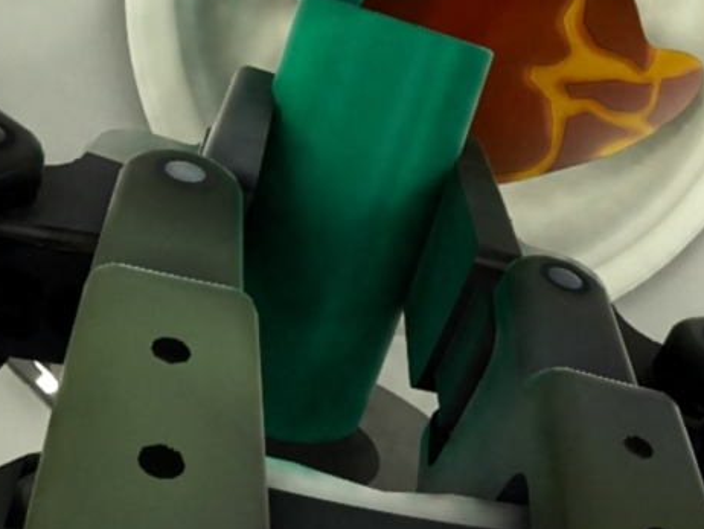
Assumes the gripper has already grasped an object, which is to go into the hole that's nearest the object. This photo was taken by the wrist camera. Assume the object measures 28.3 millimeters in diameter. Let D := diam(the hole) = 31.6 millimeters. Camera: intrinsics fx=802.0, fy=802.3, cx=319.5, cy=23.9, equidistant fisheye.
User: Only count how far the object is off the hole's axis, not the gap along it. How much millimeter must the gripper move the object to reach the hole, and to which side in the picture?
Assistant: 4.2 mm to the right
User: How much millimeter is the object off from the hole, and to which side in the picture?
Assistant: 4.2 mm to the left
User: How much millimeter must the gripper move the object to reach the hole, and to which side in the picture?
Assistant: 4.2 mm to the right
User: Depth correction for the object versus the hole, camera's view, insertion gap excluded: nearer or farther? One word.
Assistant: farther
